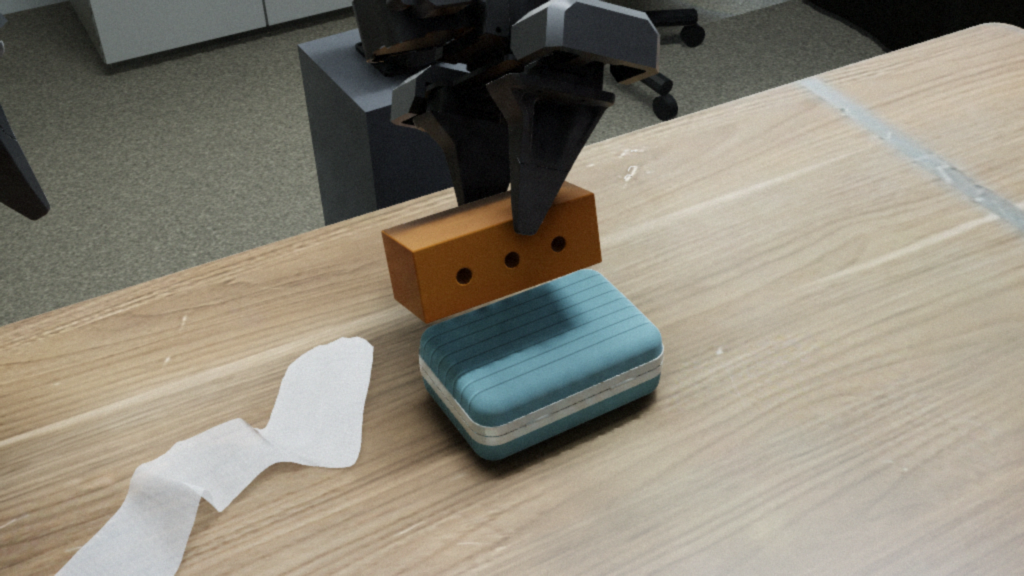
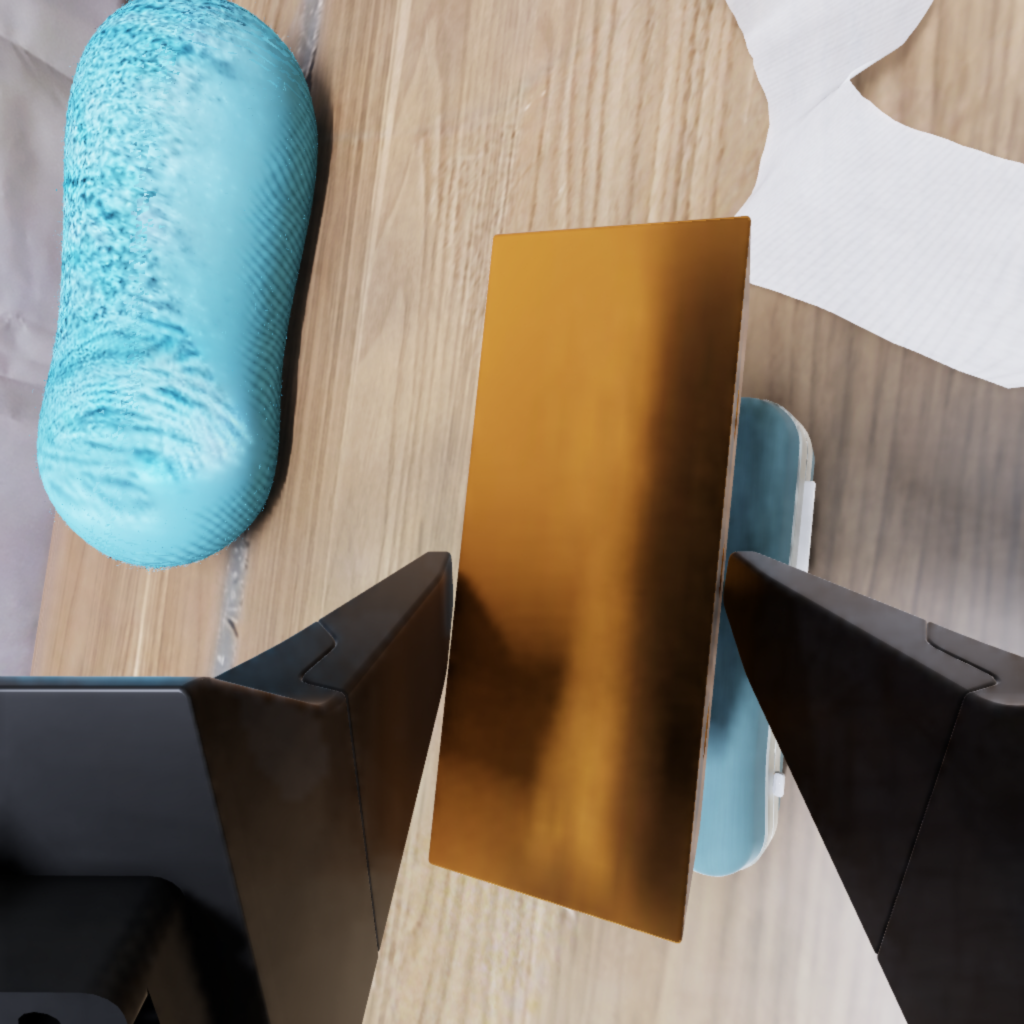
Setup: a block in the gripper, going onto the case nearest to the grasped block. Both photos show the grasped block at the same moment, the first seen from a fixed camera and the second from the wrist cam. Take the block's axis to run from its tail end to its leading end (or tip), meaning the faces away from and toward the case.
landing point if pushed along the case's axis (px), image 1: (500, 322)
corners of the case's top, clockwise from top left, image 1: (422, 328), (589, 265), (660, 332), (484, 405)
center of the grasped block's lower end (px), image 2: (624, 556)
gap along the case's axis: 28.6 mm
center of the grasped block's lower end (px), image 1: (499, 280)
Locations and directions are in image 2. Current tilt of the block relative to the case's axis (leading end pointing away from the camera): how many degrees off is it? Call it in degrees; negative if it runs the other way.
+15.0
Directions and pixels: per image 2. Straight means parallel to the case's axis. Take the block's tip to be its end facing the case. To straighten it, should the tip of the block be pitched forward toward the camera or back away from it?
The tip should be pitched forward toward the camera.
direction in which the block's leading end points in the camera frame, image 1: [0.14, 0.90, 0.40]
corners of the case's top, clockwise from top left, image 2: (522, 413), (766, 406), (720, 871), (481, 774)
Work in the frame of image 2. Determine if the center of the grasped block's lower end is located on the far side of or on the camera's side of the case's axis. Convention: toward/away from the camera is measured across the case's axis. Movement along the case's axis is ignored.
camera's side
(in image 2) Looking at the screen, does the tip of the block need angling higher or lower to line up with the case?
Lower
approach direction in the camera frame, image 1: [0.03, 0.79, 0.62]
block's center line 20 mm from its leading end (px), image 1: (493, 245)
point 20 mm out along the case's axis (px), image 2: (569, 613)
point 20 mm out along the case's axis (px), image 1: (540, 301)
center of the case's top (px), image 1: (540, 330)
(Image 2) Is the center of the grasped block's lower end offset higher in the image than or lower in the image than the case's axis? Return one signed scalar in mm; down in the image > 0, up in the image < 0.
-12.6
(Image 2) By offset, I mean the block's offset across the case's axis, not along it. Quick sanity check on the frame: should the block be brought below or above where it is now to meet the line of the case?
Below
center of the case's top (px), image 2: (607, 610)
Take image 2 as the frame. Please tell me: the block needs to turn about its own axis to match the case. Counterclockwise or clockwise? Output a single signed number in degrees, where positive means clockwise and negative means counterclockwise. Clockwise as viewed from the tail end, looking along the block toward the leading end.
+0.1
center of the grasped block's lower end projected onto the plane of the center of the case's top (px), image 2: (674, 561)
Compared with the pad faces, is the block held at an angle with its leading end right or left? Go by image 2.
right
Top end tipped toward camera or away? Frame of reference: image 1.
away
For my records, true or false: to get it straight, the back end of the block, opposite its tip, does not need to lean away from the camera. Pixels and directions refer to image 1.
True
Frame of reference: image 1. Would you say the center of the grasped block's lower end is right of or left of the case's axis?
left
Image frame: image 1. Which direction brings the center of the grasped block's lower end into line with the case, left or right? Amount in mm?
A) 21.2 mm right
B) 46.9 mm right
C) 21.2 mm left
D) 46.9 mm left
A
